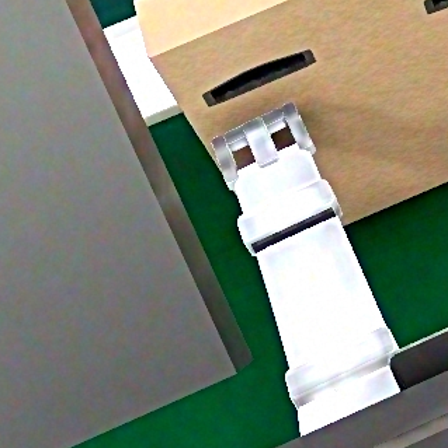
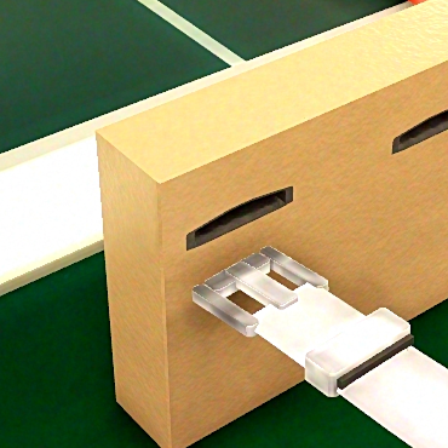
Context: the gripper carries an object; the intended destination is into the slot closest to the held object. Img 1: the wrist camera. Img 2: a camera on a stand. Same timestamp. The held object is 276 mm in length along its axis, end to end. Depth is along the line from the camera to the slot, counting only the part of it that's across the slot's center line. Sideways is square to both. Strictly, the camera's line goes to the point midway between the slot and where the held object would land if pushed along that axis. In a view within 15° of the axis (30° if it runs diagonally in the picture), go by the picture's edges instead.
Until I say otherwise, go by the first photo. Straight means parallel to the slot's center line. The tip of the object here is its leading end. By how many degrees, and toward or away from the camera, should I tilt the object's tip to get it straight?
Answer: 6 degrees, toward the camera.

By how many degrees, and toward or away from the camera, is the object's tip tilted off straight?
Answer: 6 degrees, away from the camera.

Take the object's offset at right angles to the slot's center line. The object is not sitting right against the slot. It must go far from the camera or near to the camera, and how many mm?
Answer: Near to the camera, by 9 mm.

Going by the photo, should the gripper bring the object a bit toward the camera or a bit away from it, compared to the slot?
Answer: A bit toward the camera, 9 mm.

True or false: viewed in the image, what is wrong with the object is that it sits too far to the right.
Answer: False
